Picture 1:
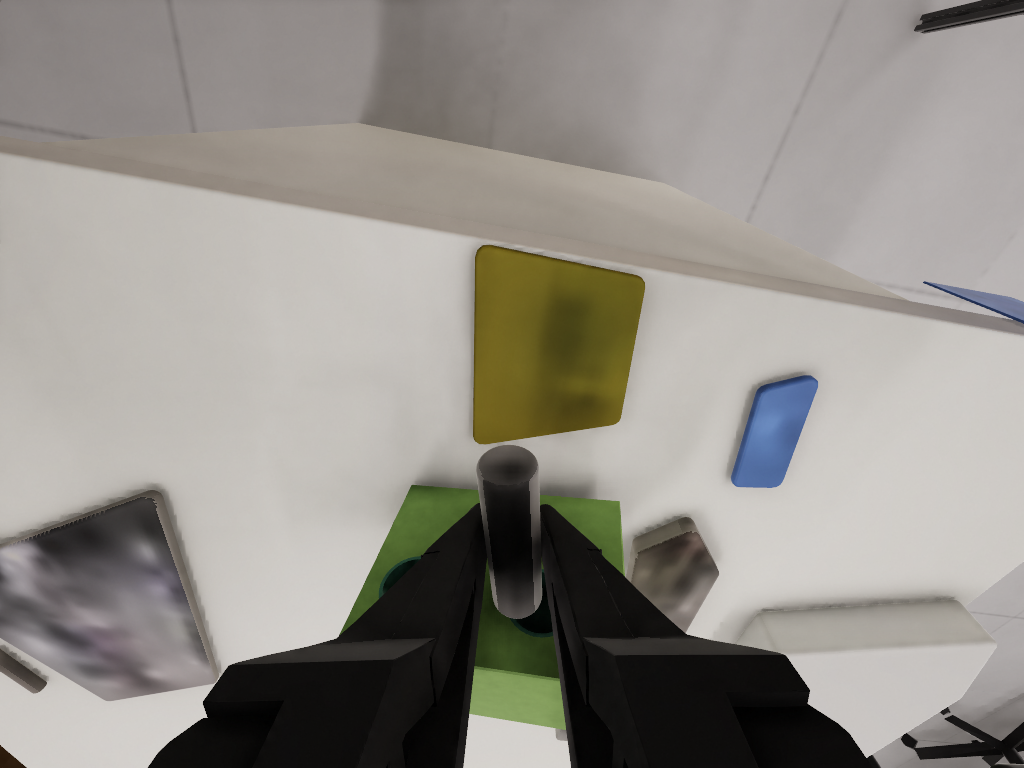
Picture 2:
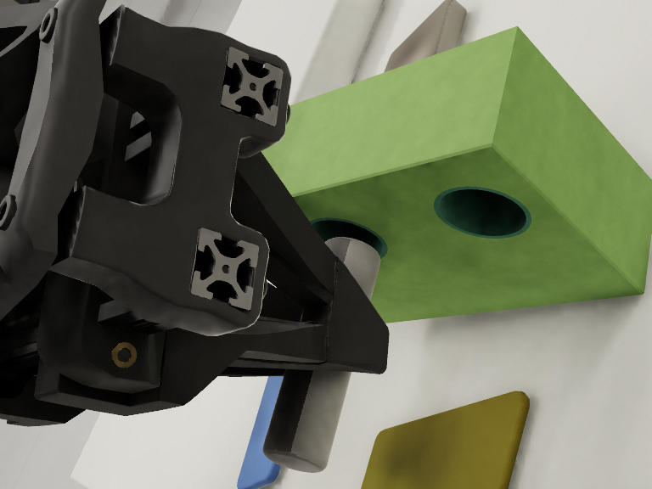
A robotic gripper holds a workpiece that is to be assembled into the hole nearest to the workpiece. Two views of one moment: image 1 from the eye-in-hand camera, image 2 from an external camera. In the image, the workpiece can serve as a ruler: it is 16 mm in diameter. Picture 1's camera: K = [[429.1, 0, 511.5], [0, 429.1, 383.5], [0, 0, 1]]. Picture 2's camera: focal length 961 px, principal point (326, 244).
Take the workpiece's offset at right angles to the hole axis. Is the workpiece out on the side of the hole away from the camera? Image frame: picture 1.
No
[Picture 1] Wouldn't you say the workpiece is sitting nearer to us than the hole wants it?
Yes
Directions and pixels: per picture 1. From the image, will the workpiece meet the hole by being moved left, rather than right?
No
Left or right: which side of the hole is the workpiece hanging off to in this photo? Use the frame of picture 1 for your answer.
left
